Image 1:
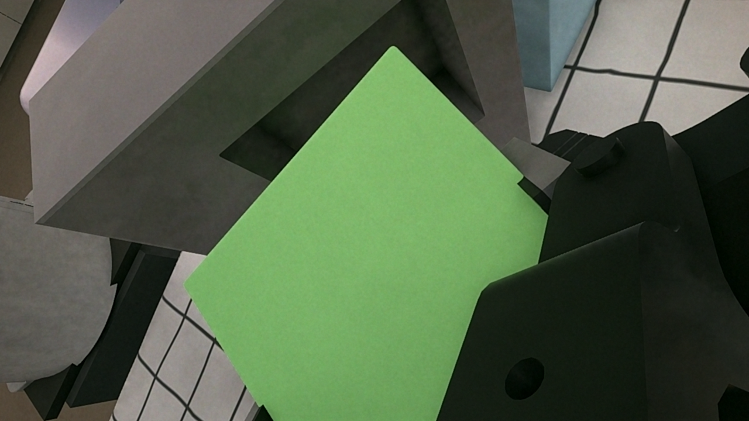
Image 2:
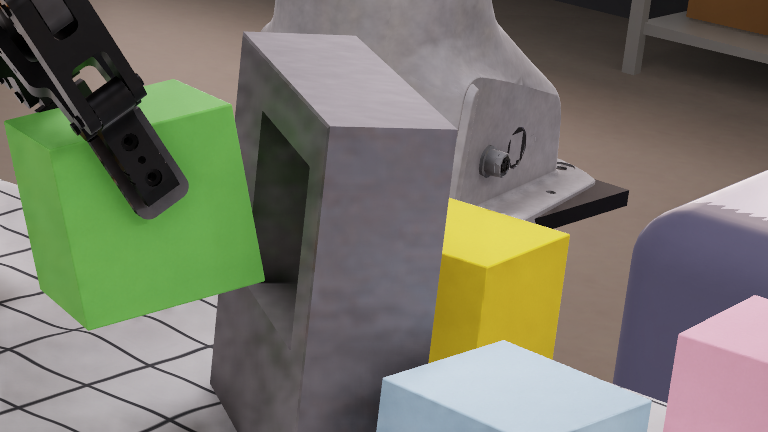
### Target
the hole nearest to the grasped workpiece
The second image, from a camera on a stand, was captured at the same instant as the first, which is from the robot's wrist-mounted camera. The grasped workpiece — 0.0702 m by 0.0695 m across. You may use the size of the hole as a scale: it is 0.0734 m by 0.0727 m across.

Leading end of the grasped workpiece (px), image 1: (348,186)
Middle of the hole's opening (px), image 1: (376,132)
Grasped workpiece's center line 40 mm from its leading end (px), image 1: (439,297)
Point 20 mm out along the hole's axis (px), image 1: (403,175)
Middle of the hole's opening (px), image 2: (276,227)
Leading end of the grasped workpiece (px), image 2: (219,177)
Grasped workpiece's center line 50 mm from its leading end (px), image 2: (95,209)
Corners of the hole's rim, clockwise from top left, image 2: (262,110), (309,166), (290,351), (245,282)
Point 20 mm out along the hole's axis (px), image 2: (225,227)
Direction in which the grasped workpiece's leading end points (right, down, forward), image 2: [0.91, -0.25, 0.33]
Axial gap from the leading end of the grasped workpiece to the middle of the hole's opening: 21 mm
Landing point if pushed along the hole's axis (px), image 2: (271,178)
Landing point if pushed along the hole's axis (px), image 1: (321,136)
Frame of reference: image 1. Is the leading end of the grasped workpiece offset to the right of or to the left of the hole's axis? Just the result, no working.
Left
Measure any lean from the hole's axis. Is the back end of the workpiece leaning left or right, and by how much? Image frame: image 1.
Right, 10°
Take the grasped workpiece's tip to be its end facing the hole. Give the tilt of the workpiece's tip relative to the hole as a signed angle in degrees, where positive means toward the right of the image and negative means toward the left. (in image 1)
-10°
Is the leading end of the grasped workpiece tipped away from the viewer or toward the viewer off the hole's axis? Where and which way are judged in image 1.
Toward
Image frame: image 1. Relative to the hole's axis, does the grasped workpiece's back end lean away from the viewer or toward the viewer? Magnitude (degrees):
Away, 12°
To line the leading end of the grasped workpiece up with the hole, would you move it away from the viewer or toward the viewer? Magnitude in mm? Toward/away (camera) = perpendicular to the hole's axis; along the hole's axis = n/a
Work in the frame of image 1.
Away, 13 mm
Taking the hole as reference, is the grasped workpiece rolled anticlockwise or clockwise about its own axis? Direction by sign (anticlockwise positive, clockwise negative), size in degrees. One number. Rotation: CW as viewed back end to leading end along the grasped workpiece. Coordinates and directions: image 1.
7
